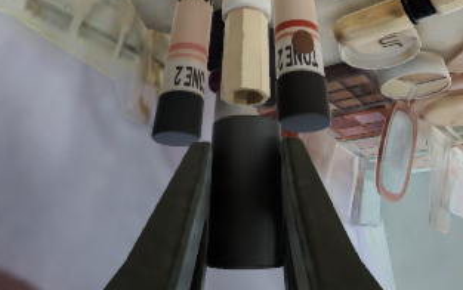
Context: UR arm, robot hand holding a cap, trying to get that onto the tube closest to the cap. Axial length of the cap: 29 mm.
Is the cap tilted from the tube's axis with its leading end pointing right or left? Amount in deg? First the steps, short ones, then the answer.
Leading end at (246, 121)
20 mm back along its center line: (246, 214)
If it were straight, that would be at (245, 213)
The difference has a component of 1.0 px right
At about 4.23 px/mm, that's 1.0 / 4.23 = 0.2 mm
Its back end leans asin(0.2 / 20) = 1° that way, so its leading end points left
Answer: left, 1°
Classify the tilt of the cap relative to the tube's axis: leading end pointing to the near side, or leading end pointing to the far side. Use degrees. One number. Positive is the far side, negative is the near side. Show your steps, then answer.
Leading end at (246, 121)
20 mm back along its center line: (246, 214)
If it were straight, that would be at (245, 213)
The difference has a component of 1.7 px to the far side
At about 0.7 px/mm, that's 1.7 / 0.7 = 2.4 mm
Its back end leans asin(2.4 / 20) = 7° that way, so its leading end points to the near side
Answer: -7
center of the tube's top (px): (245, 97)
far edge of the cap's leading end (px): (246, 128)
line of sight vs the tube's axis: 69°
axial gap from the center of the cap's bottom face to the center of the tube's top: 6.4 mm
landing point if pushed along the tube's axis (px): (246, 97)
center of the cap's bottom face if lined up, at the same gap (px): (244, 121)
